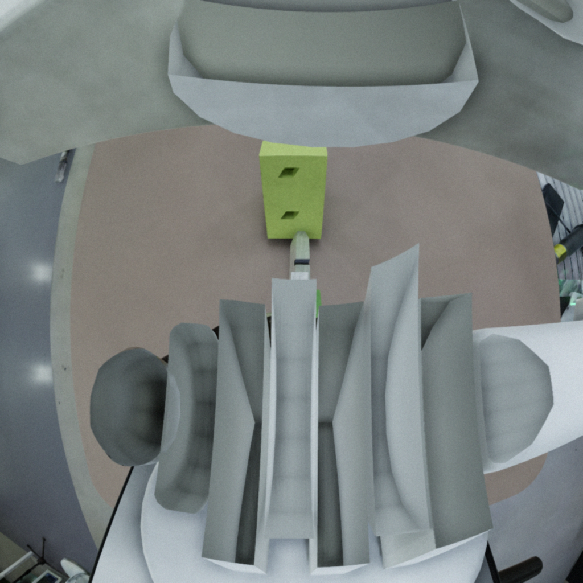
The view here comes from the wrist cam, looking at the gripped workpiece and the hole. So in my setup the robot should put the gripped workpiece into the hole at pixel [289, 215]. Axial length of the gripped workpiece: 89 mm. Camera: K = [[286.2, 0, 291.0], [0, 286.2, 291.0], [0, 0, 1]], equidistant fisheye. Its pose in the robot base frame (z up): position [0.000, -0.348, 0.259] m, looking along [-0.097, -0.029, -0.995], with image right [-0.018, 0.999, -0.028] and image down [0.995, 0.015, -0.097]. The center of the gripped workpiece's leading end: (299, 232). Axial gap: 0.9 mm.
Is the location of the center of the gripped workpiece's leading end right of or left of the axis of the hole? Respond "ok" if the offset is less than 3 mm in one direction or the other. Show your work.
Leading end at (299, 232), hole at (289, 215)
Gap along the axis ≈ 0.9 mm
Pushed straight in, it lands at (299, 232)
Its miss has a component of 10.4 px right
Scale that way ≈ 1.2 px/mm
Offset = 10.4 / 1.2 = 8.7 mm
So: Right

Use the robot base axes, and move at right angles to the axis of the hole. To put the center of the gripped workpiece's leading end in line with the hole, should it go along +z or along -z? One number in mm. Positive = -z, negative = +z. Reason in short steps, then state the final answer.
Move right ≈ -8.6 mm, along [0.01, 1.00, -0.03]
Move farther from the camera ≈ -18.6 mm, along [0.48, -0.03, -0.87]
z: -8.6 × -0.03 + -18.6 × -0.87 = 16.4 mm
So: -16.4

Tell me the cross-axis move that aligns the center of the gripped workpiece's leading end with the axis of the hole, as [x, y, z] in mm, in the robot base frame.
[-9.1, -8.0, 16.5]

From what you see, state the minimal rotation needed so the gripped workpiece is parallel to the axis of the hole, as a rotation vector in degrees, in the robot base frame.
[0, 7, 0]

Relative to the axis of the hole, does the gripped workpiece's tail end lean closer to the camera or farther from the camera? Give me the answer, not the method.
Closer

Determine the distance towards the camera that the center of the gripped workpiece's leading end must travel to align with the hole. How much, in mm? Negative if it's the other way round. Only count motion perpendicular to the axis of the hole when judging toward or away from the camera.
18.6

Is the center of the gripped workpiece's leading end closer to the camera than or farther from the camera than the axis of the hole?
Farther

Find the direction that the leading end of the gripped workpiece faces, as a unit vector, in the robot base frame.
[-0.81, 0.00, -0.59]

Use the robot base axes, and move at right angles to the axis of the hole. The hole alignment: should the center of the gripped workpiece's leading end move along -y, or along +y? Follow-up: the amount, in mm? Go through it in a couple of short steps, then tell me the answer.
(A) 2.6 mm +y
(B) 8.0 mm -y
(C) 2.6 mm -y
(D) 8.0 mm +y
Move right ≈ -8.6 mm, along [0.01, 1.00, -0.03]
Move farther from the camera ≈ -18.6 mm, along [0.48, -0.03, -0.87]
y: -8.6 × 1.0 + -18.6 × -0.03 = -8.0 mm
So: B

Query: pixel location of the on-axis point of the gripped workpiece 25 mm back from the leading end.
(299, 251)

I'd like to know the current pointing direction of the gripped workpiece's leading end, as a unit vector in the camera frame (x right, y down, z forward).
[0.03, -0.75, 0.66]
